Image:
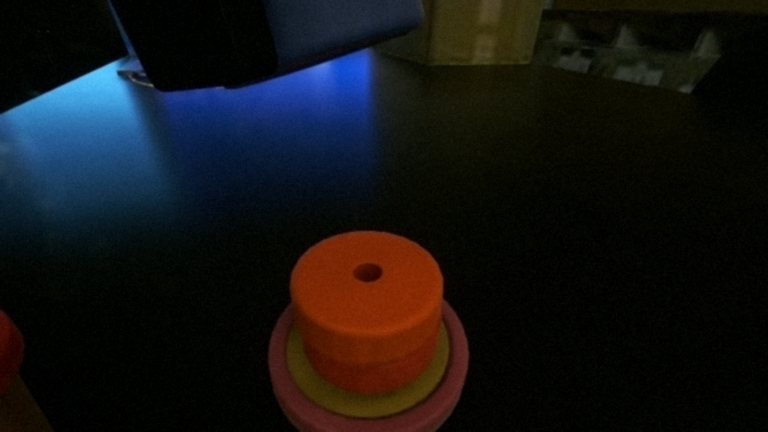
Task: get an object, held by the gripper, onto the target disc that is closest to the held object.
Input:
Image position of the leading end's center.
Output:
(326, 58)
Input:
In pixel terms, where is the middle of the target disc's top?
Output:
(368, 271)
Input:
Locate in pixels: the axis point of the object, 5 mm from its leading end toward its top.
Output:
(315, 28)
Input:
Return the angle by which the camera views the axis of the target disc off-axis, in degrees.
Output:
49°
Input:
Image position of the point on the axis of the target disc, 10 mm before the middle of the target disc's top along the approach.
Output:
(368, 237)
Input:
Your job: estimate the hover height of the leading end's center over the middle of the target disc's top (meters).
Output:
0.046 m
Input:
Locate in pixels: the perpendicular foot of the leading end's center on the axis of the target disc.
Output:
(371, 63)
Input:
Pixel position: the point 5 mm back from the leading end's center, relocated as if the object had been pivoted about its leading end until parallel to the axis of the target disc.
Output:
(324, 27)
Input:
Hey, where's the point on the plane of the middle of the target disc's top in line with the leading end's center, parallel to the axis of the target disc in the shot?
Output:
(335, 260)
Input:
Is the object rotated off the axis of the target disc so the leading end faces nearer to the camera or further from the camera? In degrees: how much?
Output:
nearer, 8°
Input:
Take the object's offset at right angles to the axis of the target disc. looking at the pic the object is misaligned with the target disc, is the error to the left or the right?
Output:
to the left
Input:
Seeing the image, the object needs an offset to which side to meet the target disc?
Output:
The right
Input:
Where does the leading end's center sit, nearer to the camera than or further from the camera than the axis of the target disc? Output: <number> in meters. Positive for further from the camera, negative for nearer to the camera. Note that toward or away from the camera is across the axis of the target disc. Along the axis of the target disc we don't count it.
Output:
+0.004
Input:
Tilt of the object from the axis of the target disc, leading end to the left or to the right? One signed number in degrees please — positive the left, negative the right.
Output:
-18
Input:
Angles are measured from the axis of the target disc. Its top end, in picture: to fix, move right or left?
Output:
right
